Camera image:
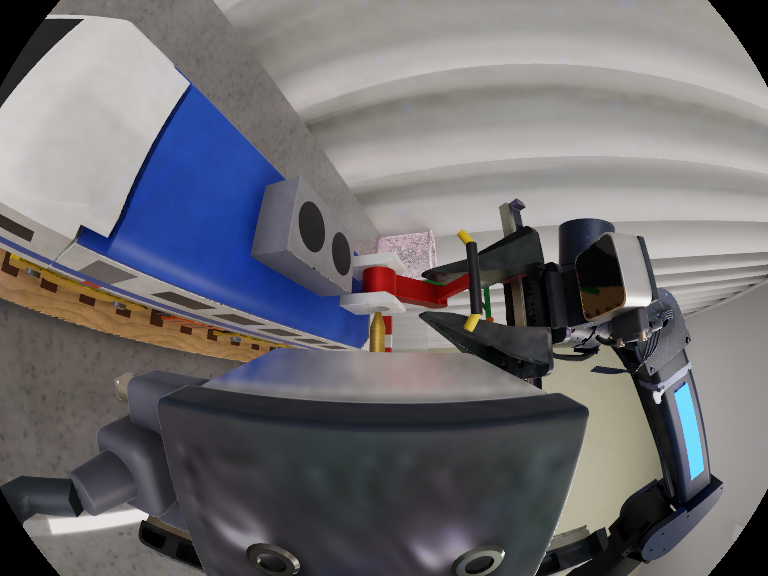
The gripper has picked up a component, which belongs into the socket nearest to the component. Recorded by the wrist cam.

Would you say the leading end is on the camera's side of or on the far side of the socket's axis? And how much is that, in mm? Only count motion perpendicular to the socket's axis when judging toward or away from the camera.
Can't tell exactly from this view: probably between 0.0 mm and 10.0 mm to the far side. I'd look again from closer, or from another side.
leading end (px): (378, 312)
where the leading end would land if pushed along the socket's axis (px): (378, 310)
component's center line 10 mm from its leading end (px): (377, 331)
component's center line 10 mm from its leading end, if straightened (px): (377, 331)
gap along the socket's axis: 1.2 mm
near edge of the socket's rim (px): (378, 306)
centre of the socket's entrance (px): (378, 308)
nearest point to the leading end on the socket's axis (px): (378, 310)
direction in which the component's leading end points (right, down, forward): [0.03, -0.96, 0.27]
